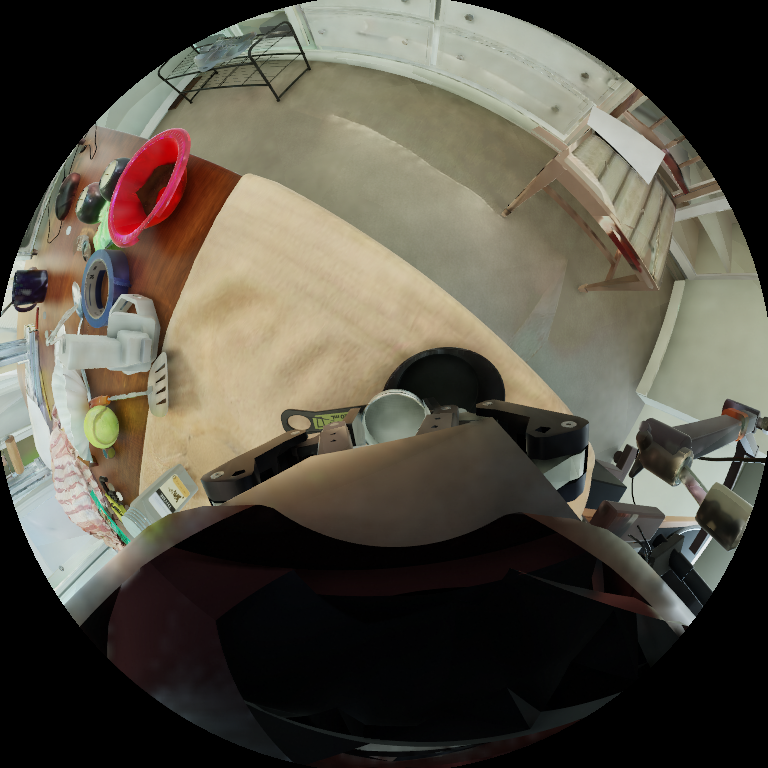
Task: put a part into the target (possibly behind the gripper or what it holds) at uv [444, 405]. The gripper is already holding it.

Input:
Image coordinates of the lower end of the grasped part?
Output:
x=396, y=419

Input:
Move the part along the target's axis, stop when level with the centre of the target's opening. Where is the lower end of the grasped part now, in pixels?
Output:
x=396, y=412

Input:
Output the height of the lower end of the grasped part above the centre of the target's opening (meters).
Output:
0.0146 m

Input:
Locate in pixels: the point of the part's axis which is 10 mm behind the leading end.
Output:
x=395, y=425

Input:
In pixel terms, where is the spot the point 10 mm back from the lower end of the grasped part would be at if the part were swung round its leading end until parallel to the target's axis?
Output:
x=395, y=425

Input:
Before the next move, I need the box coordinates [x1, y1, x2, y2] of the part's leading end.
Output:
[364, 388, 428, 447]

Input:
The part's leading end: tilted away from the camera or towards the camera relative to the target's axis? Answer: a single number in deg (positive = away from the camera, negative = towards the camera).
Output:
-1

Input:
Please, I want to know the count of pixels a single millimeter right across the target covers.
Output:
1.4

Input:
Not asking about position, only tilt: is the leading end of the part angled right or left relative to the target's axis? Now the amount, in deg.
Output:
0°

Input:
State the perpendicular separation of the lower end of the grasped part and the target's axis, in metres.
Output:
0.0340 m
